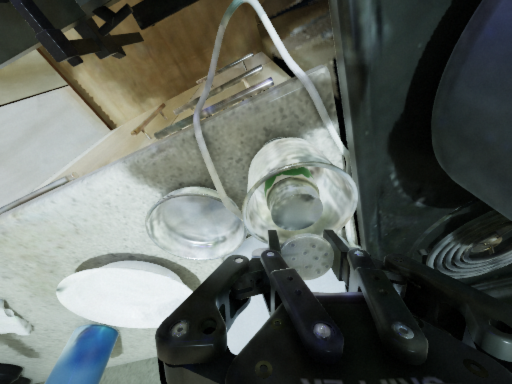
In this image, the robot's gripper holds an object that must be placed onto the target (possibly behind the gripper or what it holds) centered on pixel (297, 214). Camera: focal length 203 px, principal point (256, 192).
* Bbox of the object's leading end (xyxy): [277, 232, 332, 276]

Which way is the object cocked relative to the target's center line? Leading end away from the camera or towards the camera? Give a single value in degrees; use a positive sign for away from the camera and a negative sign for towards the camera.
16

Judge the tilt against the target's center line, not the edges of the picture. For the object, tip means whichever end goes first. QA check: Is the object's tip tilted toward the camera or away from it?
The tip is tilted 16° away from the camera.
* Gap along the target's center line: 28.4 mm

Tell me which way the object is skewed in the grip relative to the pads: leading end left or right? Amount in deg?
Hard to tell from this view: probably between 9 deg left and 25 deg right. A closer look or another angle would help.
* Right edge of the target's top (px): (323, 206)
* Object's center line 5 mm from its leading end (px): (306, 260)

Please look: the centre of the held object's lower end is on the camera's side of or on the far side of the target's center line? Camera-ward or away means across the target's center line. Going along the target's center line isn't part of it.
Far side

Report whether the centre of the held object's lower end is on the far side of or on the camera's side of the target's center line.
Far side
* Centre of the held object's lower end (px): (304, 255)
